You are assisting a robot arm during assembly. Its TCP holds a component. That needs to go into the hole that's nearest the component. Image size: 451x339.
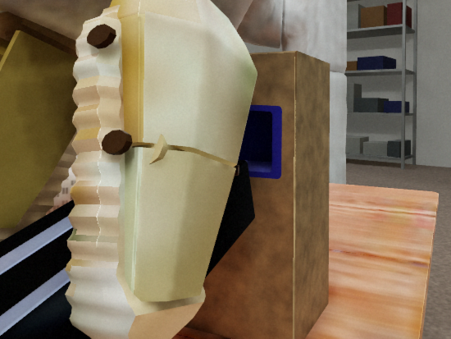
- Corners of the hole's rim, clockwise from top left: (181, 109), (272, 110), (271, 172), (180, 166)
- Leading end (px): (201, 184)
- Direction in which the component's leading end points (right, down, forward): [0.35, -0.28, 0.89]
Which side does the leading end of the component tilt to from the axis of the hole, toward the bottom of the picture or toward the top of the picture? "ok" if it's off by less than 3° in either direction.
Up
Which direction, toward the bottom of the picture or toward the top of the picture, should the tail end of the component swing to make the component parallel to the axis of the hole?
Up
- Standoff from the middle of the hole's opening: 19 mm
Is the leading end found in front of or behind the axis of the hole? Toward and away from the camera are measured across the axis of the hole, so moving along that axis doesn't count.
Behind
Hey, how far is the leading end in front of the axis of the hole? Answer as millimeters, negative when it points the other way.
-5
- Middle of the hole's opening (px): (224, 139)
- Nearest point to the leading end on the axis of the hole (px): (202, 142)
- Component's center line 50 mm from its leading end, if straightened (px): (120, 207)
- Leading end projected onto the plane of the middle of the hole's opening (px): (223, 178)
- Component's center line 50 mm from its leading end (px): (125, 247)
